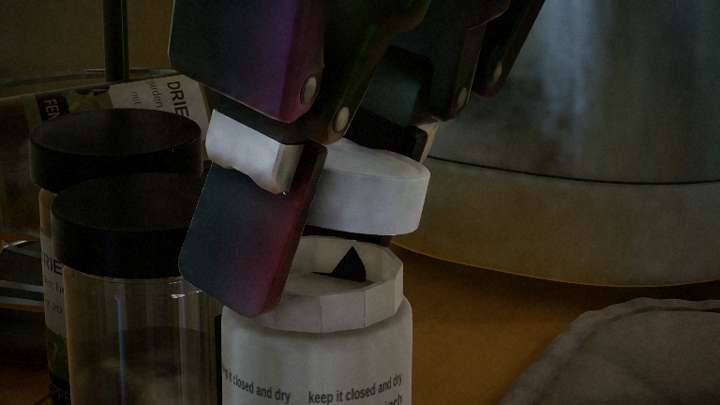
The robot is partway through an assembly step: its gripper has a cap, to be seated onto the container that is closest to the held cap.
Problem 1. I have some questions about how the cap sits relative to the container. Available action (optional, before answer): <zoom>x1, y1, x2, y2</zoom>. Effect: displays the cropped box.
<zoom>200, 40, 500, 340</zoom>
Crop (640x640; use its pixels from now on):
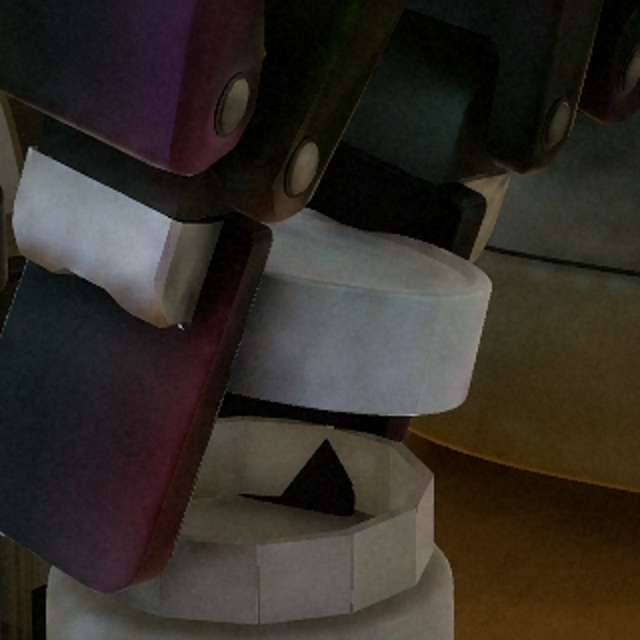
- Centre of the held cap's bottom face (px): (256, 353)
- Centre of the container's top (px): (250, 478)
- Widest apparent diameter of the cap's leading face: 429 px
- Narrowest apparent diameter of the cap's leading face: 86 px
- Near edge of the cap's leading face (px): (262, 400)
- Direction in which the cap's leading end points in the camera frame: [-0.21, 0.96, 0.19]
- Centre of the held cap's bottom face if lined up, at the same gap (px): (249, 351)
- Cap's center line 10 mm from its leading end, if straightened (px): (255, 255)
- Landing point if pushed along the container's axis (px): (256, 480)
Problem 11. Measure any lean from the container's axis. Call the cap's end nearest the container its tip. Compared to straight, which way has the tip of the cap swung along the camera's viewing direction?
Toward the camera
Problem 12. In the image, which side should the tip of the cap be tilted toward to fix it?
Right
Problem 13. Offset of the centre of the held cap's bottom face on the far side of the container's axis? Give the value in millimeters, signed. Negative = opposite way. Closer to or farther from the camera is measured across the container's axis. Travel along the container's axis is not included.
-0.5
